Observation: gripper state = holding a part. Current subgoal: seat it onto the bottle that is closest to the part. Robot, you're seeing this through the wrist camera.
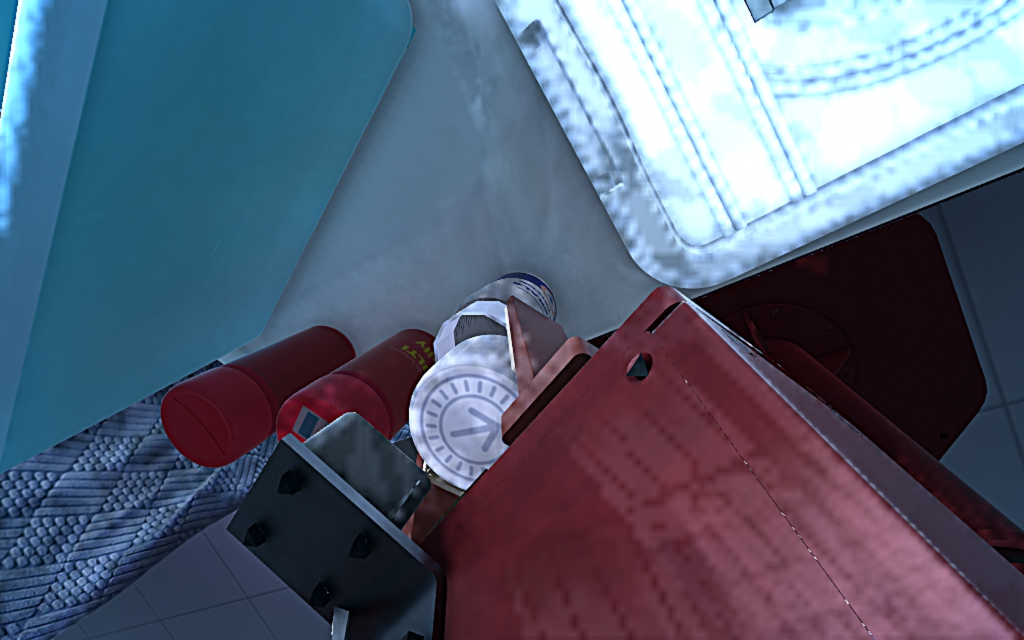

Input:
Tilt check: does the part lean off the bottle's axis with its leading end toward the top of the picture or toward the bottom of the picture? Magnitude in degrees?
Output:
1.3° down

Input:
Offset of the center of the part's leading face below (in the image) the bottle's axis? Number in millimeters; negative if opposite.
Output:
2.6

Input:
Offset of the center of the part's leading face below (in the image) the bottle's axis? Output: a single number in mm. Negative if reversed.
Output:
2.6

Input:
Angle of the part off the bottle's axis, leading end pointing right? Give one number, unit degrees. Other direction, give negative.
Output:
0.0

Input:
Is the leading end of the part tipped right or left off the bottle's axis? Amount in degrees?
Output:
0.0°
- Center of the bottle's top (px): [477, 356]
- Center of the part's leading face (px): [496, 397]
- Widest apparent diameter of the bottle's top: 93 px
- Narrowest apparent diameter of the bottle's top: 82 px
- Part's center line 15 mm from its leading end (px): [484, 416]
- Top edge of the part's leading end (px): [496, 334]
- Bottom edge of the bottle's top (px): [478, 398]
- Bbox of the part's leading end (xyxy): [436, 334, 562, 455]
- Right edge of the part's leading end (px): [562, 404]
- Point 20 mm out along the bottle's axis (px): [460, 374]
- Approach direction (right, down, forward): [0.24, -0.27, 0.93]
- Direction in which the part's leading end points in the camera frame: [0.24, -0.25, 0.94]
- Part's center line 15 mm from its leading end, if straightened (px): [484, 417]
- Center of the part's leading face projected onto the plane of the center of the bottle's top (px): [516, 365]
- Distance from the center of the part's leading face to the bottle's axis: 17.7 mm
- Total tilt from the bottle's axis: 1.3°
